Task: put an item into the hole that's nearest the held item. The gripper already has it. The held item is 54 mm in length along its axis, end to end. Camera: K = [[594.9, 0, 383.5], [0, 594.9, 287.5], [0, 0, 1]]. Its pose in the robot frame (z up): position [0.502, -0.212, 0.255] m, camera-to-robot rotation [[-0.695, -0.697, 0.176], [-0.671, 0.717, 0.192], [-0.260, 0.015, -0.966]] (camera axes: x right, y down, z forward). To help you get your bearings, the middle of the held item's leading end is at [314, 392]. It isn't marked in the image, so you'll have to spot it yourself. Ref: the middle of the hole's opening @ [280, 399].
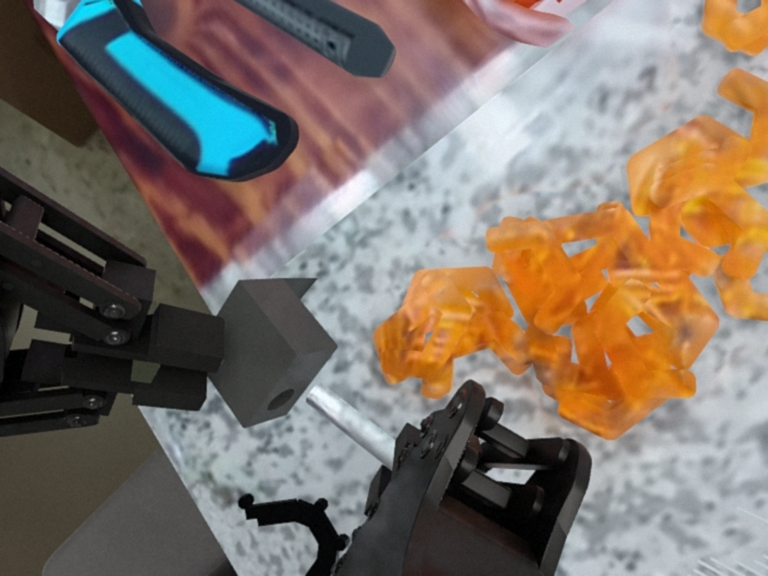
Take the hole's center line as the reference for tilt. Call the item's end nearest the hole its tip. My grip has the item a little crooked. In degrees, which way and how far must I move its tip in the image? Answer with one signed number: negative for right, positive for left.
-13°
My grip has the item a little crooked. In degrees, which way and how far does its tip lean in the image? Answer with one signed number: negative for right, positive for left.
13°
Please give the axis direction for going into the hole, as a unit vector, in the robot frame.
[0.98, 0.00, -0.21]
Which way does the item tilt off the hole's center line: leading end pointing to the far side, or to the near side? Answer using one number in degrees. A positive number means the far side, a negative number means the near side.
0
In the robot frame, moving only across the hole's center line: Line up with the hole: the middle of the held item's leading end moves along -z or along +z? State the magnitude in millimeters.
3.6 mm +z
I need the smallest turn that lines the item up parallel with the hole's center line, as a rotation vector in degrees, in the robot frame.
[-3, 5, -12]
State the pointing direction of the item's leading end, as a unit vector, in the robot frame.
[0.97, 0.21, -0.11]
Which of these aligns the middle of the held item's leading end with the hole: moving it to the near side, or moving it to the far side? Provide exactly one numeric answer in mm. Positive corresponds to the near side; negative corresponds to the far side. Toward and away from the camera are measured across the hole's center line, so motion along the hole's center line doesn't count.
-0.5
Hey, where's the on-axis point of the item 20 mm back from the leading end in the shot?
[362, 430]
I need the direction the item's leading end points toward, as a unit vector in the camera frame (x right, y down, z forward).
[-0.78, -0.53, 0.32]
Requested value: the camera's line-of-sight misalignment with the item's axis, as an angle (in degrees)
72
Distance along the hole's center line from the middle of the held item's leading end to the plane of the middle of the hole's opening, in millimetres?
5.3 mm
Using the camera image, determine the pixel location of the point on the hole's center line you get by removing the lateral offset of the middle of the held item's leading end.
[290, 412]
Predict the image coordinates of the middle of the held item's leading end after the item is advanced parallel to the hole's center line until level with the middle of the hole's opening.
[304, 380]
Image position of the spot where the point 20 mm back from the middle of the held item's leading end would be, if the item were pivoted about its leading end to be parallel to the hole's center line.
[351, 441]
